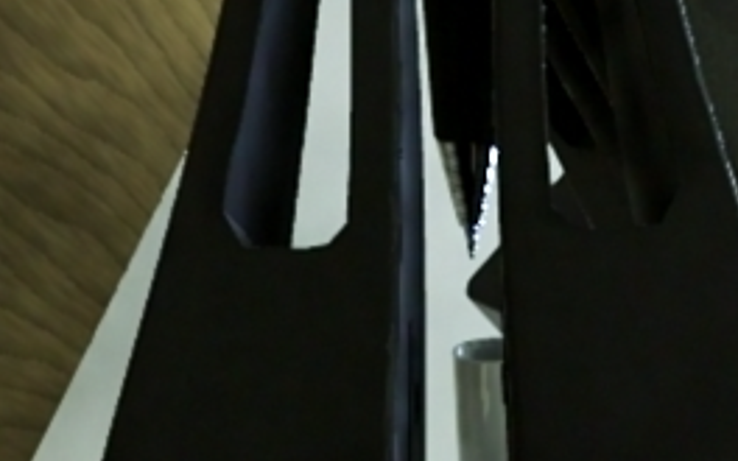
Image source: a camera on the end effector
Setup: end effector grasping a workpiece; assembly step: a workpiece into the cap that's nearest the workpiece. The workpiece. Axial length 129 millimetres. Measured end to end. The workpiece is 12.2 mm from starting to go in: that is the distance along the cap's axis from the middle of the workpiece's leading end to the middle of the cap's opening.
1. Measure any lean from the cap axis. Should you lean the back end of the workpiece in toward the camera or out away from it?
away
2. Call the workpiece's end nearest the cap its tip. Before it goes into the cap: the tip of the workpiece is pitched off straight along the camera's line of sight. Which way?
Away from the lens
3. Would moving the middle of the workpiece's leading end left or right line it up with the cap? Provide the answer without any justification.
Right
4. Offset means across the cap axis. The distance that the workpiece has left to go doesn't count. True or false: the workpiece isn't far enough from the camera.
True
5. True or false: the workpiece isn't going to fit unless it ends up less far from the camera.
False
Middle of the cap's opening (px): [493, 349]
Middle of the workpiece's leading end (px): [472, 259]
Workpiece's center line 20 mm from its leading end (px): [463, 55]
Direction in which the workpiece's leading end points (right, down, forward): [0.03, 0.91, 0.42]
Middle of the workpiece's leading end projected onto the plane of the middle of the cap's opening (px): [477, 377]
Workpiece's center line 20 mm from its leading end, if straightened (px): [462, 50]
